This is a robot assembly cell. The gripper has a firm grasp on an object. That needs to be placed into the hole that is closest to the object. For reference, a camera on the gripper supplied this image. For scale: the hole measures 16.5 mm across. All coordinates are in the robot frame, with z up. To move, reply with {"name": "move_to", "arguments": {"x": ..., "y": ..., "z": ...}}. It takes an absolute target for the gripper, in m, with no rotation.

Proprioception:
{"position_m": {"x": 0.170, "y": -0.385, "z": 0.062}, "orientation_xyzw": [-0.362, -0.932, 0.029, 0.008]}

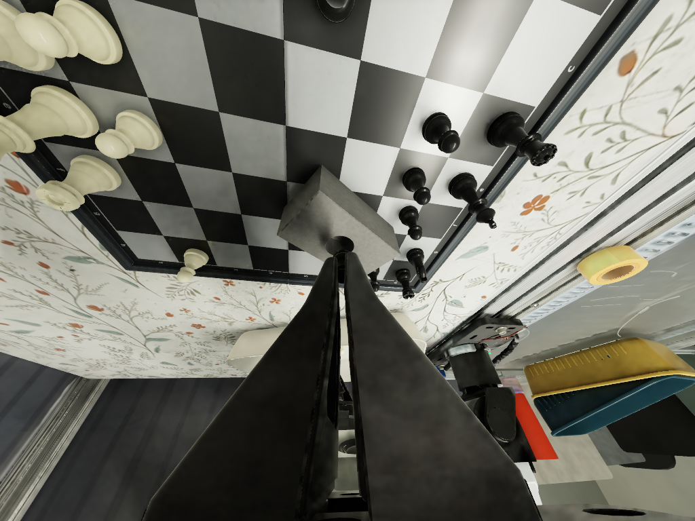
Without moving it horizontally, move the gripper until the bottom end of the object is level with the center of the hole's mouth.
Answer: {"name": "move_to", "arguments": {"x": 0.170, "y": -0.385, "z": 0.052}}
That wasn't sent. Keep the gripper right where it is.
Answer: {"name": "move_to", "arguments": {"x": 0.170, "y": -0.385, "z": 0.062}}
